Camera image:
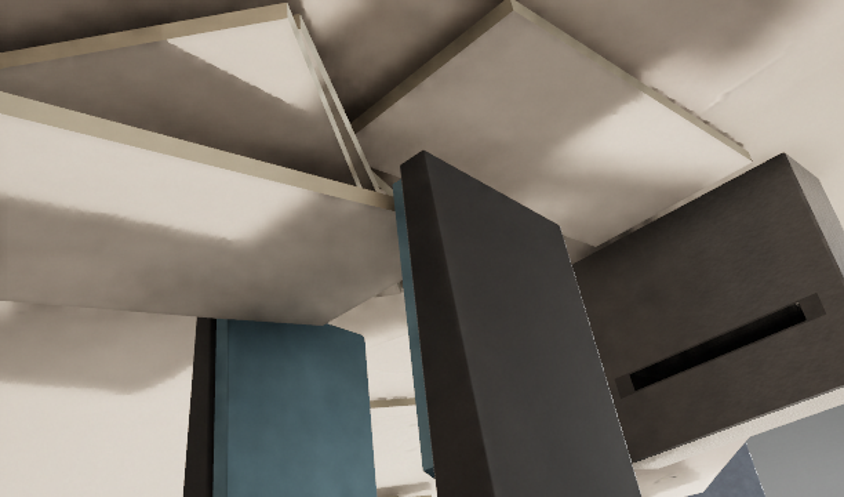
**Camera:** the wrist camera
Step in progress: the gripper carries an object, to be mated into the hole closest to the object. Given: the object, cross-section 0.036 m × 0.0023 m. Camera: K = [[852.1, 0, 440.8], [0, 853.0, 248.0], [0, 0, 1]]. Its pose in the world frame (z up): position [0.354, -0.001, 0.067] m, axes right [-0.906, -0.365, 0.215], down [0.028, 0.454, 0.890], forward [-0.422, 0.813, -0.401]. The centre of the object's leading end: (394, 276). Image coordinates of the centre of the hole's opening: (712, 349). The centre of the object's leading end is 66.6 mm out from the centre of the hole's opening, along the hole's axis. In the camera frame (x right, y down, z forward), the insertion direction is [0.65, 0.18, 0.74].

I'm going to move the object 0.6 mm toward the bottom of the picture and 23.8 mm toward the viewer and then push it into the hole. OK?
Not yet. Tilt the object's tail end 2.2 degrees toward the top of the picture and 2.8 degrees away from the viewer, pivoting on its leading end. Then make that move, and slide it straight in.
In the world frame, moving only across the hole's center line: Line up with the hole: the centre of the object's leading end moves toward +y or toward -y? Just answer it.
-y
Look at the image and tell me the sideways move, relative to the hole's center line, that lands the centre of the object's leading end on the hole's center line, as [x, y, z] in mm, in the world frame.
[-8.8, -17.7, 13.3]
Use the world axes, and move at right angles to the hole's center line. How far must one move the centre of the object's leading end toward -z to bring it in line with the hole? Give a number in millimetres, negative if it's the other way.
-13.3
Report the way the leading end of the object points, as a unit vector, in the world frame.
[-0.89, 0.46, -0.06]
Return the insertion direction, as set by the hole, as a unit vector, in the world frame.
[-0.90, 0.44, 0.00]
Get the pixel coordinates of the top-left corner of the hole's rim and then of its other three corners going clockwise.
(629, 374), (798, 302), (806, 320), (635, 391)
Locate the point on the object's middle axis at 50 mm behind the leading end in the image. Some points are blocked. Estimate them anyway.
(99, 229)
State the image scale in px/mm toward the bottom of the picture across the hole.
5.1
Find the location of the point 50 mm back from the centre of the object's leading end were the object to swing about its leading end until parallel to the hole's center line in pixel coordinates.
(92, 210)
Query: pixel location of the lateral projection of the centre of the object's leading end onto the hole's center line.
(512, 306)
